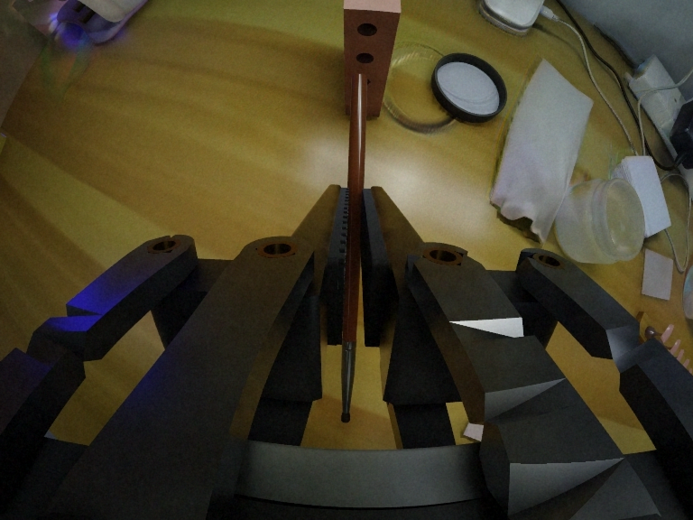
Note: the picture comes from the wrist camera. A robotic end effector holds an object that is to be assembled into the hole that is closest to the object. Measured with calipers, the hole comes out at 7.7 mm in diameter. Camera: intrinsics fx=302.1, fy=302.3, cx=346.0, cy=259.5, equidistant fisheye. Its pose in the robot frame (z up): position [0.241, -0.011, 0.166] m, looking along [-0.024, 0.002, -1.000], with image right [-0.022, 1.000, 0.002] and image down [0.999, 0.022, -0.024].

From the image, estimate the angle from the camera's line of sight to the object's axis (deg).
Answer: 61°
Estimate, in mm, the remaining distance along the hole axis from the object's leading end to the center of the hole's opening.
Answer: 12 mm
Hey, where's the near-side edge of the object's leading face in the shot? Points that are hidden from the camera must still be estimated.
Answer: [359, 72]
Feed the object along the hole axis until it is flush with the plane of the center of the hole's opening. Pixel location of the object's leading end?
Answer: [360, 54]
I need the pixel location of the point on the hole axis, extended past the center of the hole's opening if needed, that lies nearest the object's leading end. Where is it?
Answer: [363, 79]
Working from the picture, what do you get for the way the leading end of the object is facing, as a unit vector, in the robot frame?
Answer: [-0.99, 0.02, 0.13]
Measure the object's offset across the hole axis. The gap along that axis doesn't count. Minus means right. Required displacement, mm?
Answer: -2 mm
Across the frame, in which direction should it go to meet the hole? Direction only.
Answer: right
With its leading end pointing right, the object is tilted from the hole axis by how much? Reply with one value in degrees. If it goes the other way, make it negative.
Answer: -1
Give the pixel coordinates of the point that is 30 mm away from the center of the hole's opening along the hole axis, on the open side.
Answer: [362, 114]
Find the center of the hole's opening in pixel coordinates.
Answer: [364, 58]
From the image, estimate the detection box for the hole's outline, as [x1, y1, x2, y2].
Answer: [356, 52, 373, 63]
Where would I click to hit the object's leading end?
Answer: [359, 76]
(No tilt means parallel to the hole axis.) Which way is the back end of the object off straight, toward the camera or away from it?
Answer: Away from the camera, by 8°.
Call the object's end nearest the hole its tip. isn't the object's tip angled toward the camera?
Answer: yes
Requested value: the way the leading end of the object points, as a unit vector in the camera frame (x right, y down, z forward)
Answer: [0.04, -0.99, -0.11]
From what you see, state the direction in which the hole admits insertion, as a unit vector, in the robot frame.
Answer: [-1.00, 0.03, 0.00]
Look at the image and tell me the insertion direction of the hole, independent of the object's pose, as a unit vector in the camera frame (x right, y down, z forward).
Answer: [0.06, -1.00, 0.02]
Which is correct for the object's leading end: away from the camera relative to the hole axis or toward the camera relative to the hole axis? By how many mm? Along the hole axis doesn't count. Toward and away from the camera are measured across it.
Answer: toward, 3 mm
